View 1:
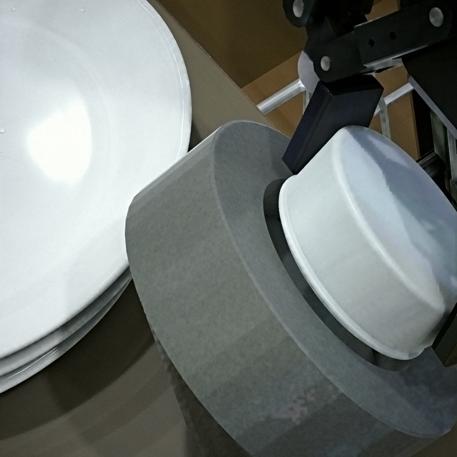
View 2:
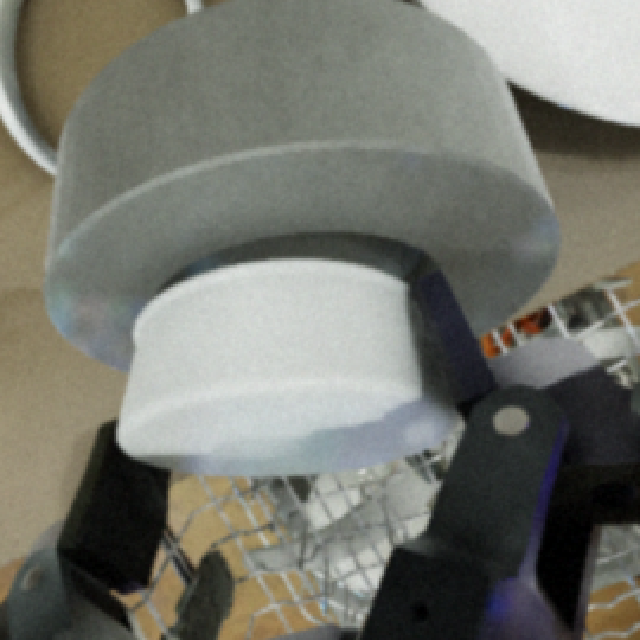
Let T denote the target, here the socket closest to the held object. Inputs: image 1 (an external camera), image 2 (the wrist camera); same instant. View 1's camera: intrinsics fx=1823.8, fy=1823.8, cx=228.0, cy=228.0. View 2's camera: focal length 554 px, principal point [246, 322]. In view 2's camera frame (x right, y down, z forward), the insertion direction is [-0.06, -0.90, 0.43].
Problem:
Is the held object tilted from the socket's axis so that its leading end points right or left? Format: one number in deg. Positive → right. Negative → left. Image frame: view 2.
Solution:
1.4

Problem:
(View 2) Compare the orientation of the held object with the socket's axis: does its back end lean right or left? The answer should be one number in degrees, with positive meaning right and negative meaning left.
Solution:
-1.4

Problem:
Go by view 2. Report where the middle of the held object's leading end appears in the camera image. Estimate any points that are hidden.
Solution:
[278, 329]

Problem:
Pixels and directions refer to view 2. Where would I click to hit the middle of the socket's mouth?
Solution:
[296, 315]

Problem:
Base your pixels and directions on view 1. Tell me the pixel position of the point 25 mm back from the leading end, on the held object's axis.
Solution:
[408, 226]

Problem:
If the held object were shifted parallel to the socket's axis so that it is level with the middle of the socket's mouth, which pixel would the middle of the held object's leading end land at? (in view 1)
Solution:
[336, 279]

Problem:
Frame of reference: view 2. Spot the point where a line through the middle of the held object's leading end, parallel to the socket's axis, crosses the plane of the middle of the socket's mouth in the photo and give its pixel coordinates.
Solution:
[276, 310]

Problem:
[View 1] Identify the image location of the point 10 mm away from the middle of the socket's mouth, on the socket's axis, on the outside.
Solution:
[364, 256]

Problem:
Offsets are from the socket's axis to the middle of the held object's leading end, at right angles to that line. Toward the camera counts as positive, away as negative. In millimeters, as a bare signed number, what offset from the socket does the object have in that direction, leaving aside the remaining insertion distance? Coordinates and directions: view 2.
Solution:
4.0

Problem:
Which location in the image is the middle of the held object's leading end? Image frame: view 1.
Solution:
[348, 270]

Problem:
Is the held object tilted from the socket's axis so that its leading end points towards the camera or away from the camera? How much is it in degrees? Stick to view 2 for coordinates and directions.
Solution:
Away, 1.4°

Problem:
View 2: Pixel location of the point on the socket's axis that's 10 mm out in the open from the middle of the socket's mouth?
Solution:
[300, 352]

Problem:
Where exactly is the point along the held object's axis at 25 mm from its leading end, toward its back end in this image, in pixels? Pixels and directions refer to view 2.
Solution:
[285, 430]

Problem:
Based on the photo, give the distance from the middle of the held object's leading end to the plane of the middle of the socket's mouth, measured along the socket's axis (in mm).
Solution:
5.0 mm

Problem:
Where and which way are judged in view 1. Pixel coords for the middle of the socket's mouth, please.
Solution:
[340, 273]

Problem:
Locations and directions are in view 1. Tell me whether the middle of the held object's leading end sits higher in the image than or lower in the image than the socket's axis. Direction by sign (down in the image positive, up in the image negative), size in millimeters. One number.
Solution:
0.6
